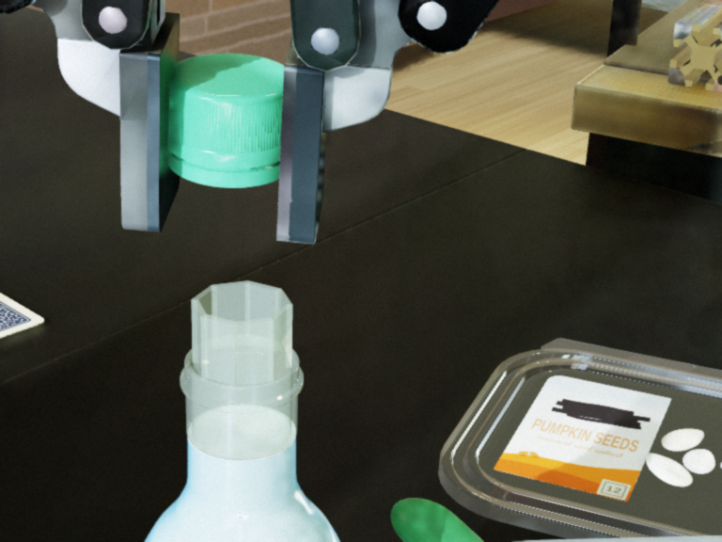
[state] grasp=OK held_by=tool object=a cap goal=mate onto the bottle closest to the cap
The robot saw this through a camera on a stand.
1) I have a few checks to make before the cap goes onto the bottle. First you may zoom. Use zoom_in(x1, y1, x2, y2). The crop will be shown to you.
zoom_in(50, 60, 450, 460)
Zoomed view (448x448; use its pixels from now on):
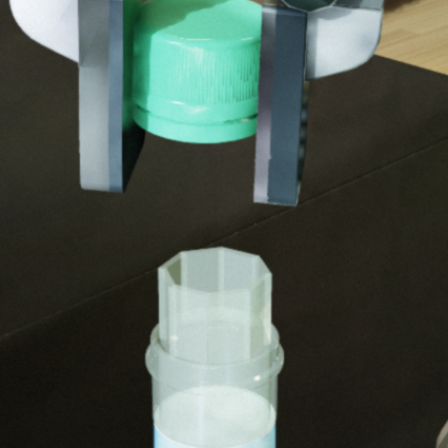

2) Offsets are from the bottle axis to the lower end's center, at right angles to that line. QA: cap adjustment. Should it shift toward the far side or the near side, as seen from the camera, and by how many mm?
Near side, 3.5 mm

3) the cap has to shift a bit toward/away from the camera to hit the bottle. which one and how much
toward, 3.5 mm

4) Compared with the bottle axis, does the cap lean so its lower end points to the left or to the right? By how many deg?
1 degree left

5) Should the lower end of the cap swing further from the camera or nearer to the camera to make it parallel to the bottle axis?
Nearer

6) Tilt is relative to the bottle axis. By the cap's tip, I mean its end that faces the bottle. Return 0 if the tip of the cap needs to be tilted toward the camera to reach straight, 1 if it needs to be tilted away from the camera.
0

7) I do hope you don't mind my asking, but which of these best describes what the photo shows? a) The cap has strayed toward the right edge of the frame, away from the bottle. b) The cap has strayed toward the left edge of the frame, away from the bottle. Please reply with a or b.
b

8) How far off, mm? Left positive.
2.3 mm

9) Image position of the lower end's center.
(201, 113)

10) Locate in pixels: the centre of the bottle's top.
(214, 270)

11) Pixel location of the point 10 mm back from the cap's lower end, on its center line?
(203, 60)

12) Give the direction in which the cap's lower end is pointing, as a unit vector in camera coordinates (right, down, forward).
[-0.07, 0.87, 0.48]

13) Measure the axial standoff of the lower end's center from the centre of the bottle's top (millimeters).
29.4

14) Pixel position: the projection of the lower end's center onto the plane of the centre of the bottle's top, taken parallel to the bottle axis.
(202, 262)
